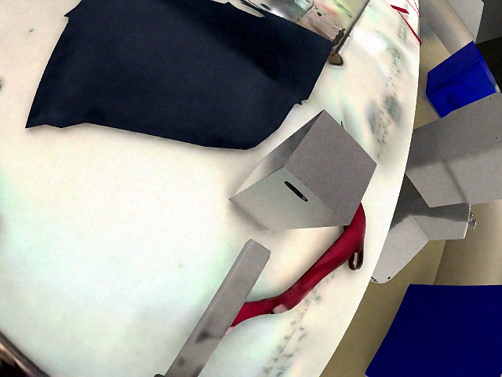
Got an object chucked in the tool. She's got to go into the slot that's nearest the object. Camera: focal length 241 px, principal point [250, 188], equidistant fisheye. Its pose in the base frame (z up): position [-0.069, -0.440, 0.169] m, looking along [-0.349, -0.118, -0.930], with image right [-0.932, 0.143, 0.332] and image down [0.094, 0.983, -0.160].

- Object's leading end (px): [260, 245]
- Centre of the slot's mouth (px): [296, 191]
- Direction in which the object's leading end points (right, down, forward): [0.49, -0.79, 0.36]
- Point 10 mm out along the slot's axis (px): [283, 210]
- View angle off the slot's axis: 65°
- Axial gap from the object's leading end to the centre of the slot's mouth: 27 mm
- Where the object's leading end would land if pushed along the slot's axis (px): [296, 192]
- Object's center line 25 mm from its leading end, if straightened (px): [222, 298]
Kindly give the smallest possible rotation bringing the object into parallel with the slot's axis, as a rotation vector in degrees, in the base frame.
[-2, 2, -5]
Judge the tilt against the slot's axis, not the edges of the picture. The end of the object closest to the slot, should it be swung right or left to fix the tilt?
It should be swung right.
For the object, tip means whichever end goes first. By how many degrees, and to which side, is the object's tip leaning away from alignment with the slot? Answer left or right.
5 degrees, left
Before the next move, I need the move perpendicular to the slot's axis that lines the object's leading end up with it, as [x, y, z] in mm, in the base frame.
[0.3, -0.4, 0.6]
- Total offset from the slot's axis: 1 mm
